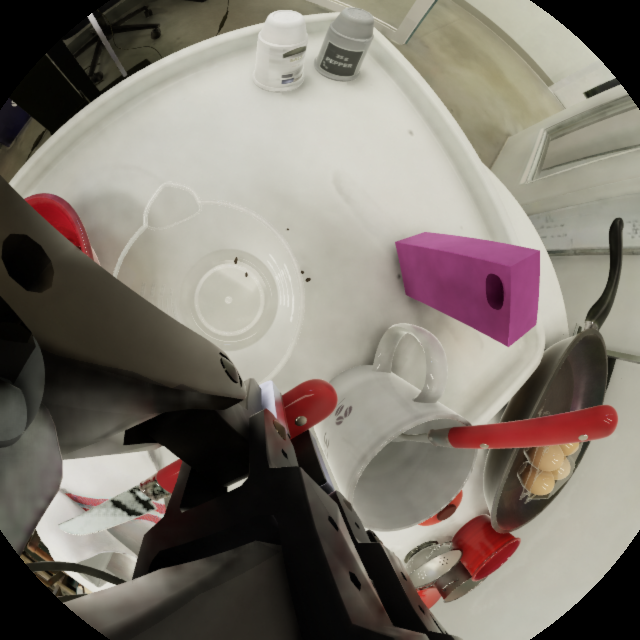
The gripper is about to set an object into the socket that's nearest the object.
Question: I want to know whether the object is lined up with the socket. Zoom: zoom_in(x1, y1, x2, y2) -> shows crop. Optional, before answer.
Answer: zoom_in(190, 120, 550, 480)
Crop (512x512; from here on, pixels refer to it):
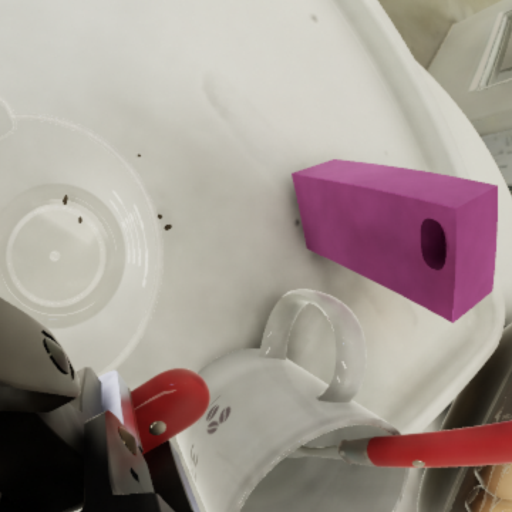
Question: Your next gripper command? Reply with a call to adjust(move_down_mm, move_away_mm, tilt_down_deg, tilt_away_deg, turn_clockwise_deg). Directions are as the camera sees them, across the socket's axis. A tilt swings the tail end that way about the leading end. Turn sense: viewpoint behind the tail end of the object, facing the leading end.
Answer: adjust(-4.6, -3.2, -9, -3, 0)
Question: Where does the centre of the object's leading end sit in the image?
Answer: [205, 381]
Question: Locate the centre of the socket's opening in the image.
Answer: [433, 244]
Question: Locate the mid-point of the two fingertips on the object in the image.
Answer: [118, 428]
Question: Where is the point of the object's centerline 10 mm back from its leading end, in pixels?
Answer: [173, 401]
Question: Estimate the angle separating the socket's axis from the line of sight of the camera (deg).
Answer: 45
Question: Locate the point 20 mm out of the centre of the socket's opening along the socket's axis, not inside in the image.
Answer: [396, 265]
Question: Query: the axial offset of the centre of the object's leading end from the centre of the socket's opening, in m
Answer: 0.090
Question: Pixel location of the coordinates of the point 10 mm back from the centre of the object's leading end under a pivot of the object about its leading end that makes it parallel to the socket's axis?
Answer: [171, 396]
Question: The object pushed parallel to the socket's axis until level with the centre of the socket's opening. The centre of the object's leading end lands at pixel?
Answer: [434, 259]
